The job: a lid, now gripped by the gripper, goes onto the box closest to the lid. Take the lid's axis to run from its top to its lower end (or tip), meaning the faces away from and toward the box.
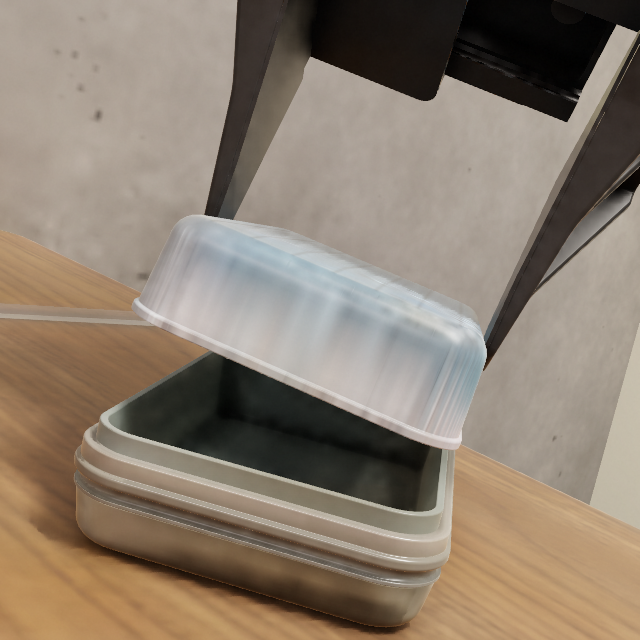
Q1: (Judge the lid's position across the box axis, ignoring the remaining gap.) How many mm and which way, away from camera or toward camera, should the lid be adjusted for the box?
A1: 15 mm toward the camera.

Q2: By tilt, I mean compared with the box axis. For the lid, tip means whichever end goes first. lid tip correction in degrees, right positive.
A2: 9

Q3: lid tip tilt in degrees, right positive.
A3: -9

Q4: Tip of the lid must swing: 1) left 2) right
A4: 2

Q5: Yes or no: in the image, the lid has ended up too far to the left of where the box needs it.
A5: No

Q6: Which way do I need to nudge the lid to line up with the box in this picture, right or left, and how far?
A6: Left, 1 mm

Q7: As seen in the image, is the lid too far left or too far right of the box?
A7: Too far right

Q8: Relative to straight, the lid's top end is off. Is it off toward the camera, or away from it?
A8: away

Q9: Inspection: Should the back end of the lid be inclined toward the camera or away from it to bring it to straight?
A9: The back end should be inclined 2° toward the camera.
